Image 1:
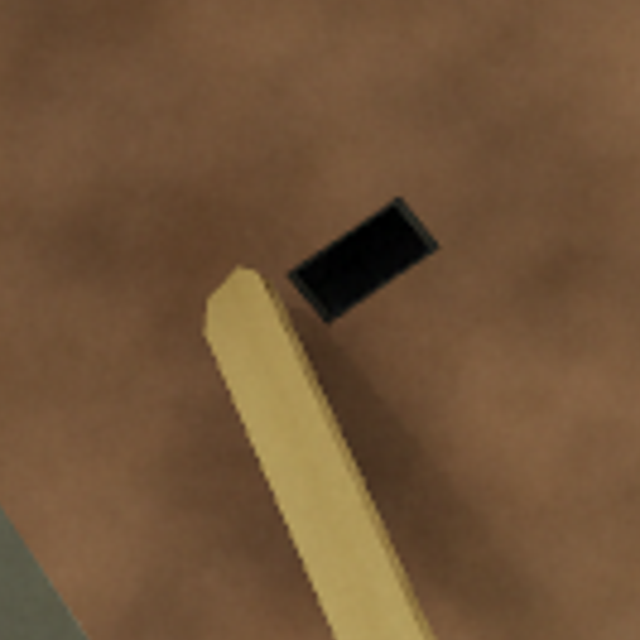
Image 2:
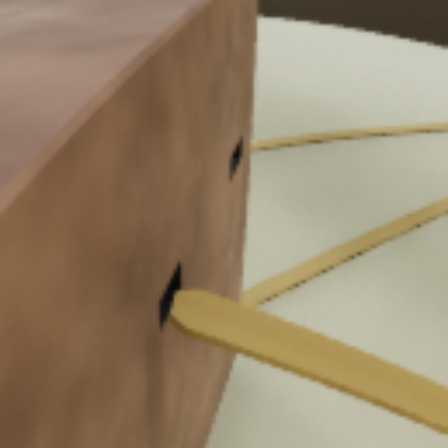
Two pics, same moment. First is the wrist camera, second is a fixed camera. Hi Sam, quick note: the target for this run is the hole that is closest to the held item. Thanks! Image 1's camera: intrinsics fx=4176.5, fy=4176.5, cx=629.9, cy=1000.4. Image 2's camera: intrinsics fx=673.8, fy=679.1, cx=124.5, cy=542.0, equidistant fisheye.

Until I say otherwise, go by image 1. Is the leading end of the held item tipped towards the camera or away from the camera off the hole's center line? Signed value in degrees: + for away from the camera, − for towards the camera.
-10
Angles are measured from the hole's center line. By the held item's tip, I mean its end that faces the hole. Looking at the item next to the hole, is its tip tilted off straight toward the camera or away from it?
Its tip is tilted off toward the camera.
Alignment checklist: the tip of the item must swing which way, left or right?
right
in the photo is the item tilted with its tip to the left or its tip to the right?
left
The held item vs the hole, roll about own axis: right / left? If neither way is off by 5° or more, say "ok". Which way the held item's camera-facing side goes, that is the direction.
left
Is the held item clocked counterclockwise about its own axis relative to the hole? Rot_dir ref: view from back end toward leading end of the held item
yes
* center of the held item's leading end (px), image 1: [230, 287]
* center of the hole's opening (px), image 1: [363, 261]
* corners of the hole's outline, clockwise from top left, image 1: [295, 272], [394, 204], [430, 249], [331, 316]
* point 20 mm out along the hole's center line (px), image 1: [372, 399]
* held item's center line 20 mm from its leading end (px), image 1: [308, 466]
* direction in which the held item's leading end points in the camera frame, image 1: [-0.31, -0.68, 0.66]
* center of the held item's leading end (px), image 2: [172, 305]
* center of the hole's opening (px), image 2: [171, 293]
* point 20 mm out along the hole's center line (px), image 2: [339, 328]
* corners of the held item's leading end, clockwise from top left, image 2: [178, 285], [168, 319], [165, 326], [175, 292]
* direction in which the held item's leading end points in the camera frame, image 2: [-0.95, -0.29, -0.07]
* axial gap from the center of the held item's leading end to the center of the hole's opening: 2.3 mm
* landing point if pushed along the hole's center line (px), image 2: [150, 301]
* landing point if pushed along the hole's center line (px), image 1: [230, 272]
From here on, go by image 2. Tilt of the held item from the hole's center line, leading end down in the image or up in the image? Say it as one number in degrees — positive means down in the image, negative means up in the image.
-8
